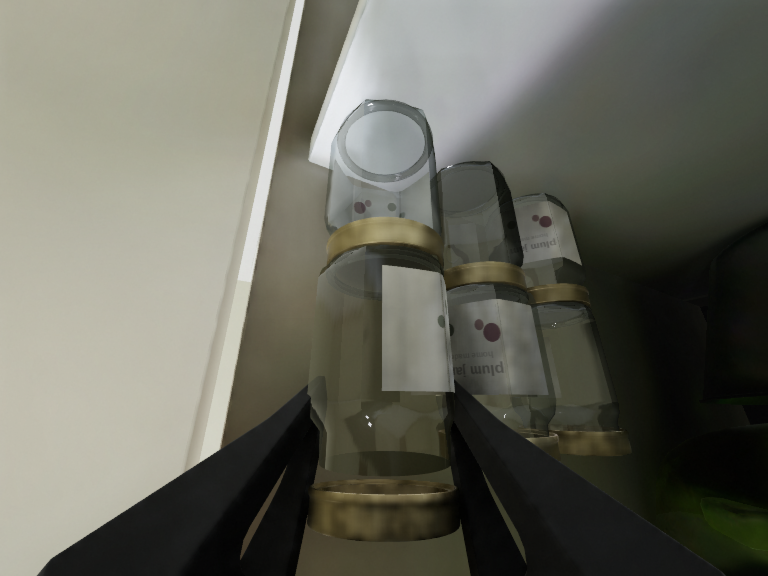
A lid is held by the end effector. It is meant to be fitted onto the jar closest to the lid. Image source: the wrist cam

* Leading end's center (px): (383,485)
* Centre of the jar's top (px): (384,461)
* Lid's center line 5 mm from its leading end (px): (383,504)
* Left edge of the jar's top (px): (319,460)
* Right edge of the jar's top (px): (450,461)
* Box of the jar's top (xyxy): [318, 451, 451, 476]
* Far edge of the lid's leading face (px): (383,479)
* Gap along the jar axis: 7.8 mm
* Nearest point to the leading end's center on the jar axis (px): (384,490)
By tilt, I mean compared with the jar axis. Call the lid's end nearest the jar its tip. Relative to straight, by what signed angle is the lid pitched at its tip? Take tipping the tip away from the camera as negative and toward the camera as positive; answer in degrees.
-8°
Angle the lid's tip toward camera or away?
toward
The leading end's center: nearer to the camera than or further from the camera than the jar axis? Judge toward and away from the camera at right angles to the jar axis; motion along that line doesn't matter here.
Further
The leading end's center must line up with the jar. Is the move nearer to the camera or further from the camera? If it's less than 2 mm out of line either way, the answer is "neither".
Nearer
